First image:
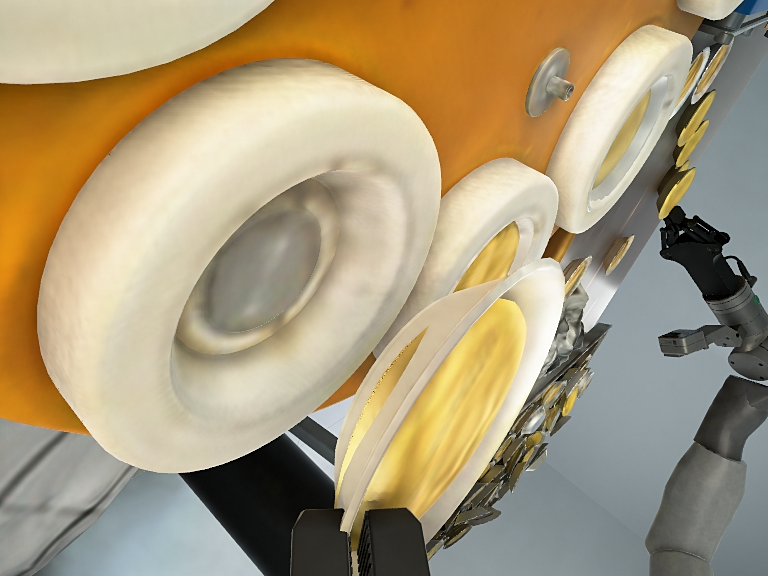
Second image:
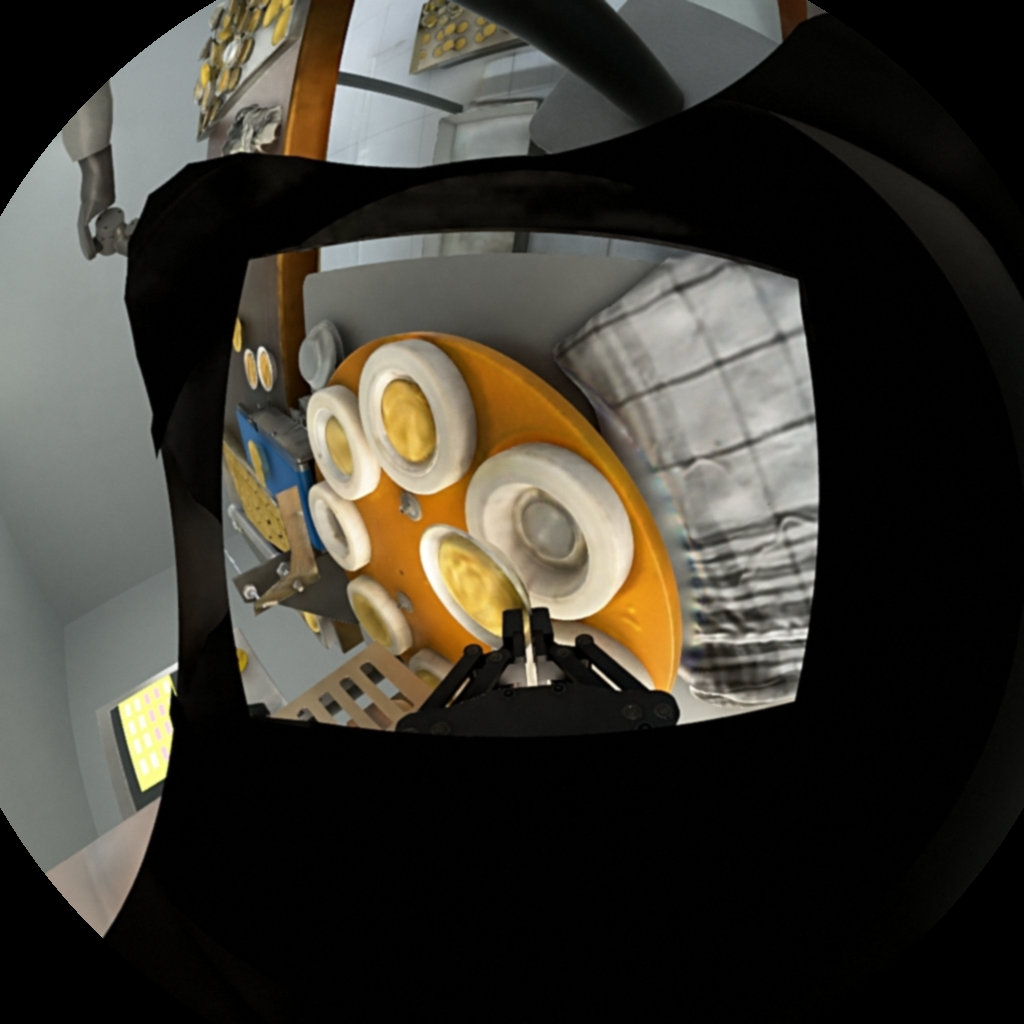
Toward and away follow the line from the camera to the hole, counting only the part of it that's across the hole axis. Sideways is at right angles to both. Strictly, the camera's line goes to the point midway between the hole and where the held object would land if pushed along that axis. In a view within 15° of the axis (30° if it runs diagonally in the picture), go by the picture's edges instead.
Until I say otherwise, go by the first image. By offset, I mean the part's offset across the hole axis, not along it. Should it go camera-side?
No.
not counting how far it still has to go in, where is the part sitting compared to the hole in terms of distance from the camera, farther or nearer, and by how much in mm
nearer, 0.9 mm
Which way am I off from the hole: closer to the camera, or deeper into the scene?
Closer to the camera.
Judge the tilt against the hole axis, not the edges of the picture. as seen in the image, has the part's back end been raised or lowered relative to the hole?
it's been raised.
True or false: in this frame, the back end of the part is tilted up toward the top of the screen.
True
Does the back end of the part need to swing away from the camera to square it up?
Yes
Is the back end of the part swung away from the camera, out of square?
No
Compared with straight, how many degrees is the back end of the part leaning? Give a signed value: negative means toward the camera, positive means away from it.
-4°
